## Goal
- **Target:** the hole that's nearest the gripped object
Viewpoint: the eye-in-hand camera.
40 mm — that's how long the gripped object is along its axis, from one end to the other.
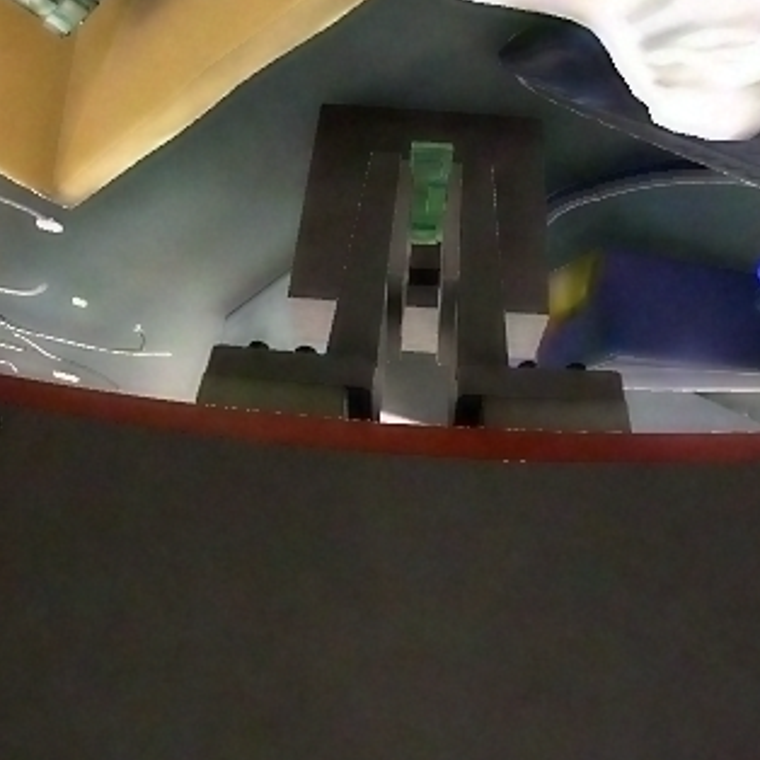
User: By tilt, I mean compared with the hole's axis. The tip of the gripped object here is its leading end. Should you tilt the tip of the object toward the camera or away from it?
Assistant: toward

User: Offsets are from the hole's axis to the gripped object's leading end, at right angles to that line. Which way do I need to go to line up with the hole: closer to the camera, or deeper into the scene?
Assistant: Deeper into the scene.
